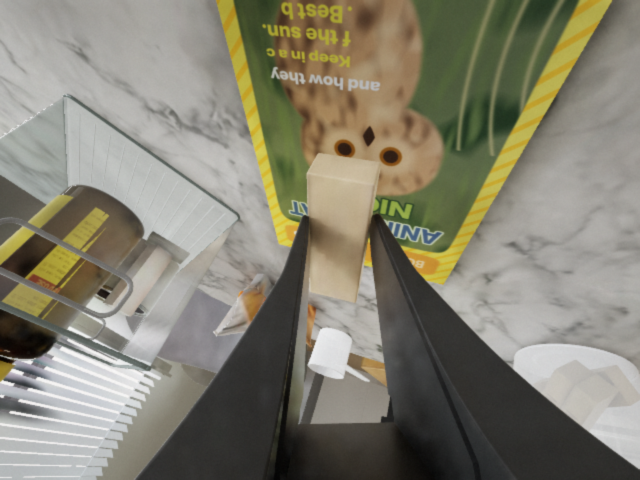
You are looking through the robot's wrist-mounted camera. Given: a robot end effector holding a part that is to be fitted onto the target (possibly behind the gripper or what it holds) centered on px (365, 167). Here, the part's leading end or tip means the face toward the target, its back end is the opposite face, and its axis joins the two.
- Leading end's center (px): (343, 226)
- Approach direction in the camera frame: [0.31, -0.77, 0.55]
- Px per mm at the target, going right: 1.9
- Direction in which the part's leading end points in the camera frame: [0.27, -0.68, 0.68]
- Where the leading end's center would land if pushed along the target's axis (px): (361, 175)
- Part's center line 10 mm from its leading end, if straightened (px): (337, 243)

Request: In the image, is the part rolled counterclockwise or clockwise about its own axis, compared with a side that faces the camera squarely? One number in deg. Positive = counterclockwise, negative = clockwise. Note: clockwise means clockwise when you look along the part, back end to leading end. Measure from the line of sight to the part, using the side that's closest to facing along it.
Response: 10

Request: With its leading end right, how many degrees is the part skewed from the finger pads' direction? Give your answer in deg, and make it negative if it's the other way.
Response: 17

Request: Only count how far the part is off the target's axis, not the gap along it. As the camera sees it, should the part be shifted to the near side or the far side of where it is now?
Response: the near side

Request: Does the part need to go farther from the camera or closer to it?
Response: Closer to the camera, by 6 mm.

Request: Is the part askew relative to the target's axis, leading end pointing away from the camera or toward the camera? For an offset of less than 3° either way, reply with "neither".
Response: Away

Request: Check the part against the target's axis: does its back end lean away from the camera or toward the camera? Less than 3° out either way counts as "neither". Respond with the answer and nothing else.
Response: Toward

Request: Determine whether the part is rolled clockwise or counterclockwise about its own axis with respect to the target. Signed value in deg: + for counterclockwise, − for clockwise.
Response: 0

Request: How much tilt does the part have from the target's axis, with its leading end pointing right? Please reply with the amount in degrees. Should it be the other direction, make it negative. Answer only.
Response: -1
